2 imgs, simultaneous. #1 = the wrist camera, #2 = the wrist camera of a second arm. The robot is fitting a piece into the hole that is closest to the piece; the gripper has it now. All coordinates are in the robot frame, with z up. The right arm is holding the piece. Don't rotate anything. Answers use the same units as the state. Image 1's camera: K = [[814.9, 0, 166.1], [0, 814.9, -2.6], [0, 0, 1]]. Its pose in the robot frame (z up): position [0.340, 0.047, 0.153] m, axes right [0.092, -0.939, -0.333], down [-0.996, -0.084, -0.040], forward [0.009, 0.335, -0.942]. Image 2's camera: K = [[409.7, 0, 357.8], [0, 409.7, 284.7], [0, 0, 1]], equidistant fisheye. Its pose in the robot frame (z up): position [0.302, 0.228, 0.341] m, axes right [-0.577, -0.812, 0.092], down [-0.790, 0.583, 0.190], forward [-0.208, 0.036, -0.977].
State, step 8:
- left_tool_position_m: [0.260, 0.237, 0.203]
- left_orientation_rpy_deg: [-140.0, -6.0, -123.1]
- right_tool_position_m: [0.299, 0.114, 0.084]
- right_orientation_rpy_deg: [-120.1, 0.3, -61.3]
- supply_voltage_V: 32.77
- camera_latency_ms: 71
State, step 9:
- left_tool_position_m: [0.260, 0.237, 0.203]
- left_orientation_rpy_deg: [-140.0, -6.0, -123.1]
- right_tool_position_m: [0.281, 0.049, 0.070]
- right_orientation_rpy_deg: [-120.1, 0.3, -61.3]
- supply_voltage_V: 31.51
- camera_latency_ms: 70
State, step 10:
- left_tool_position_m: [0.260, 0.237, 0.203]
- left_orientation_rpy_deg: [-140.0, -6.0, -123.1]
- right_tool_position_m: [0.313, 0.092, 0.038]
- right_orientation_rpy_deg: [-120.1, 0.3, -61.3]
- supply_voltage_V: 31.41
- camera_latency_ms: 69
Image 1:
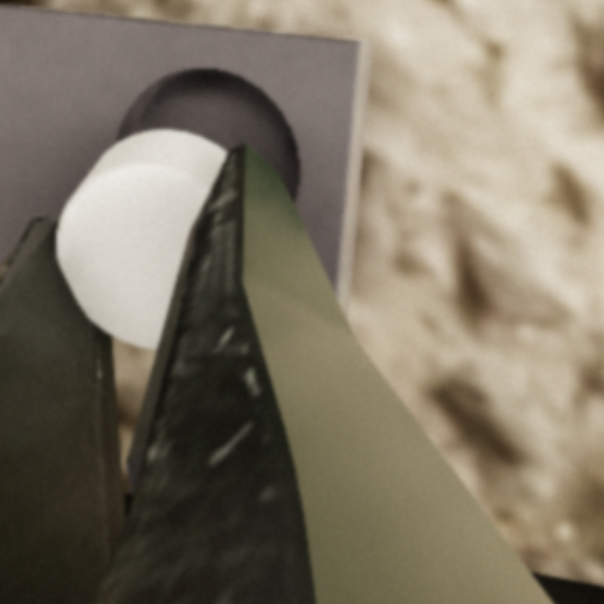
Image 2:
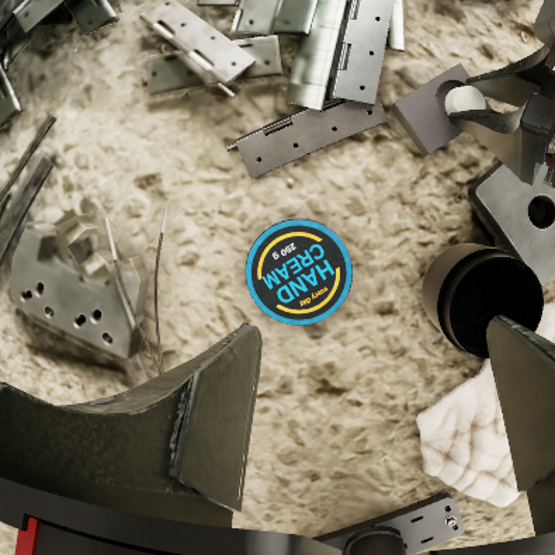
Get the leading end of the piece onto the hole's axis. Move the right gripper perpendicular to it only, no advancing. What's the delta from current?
[0.008, -0.003, 0.000]
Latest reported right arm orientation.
[-120.1, 0.3, -61.3]
